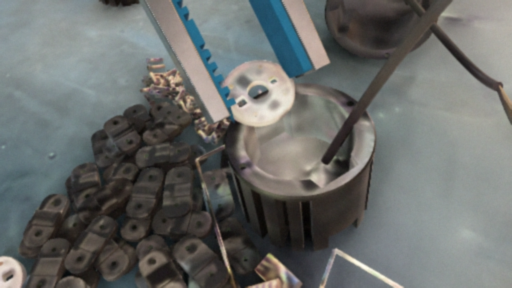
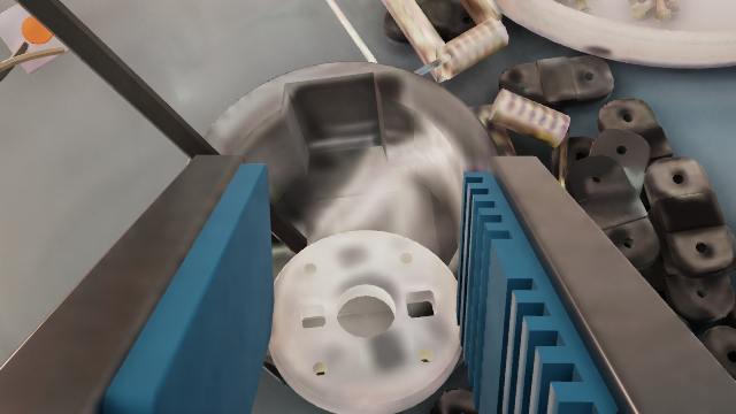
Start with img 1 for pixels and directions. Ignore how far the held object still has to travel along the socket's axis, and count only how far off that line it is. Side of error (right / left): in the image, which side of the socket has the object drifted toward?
Left
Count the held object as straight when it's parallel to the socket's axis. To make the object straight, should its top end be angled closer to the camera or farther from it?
It should be angled farther from the camera.
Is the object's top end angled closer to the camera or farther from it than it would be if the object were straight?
It's angled closer to the camera.
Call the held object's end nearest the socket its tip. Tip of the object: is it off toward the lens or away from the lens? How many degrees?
Away from the lens, 15°
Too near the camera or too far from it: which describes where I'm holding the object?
Too far from it.
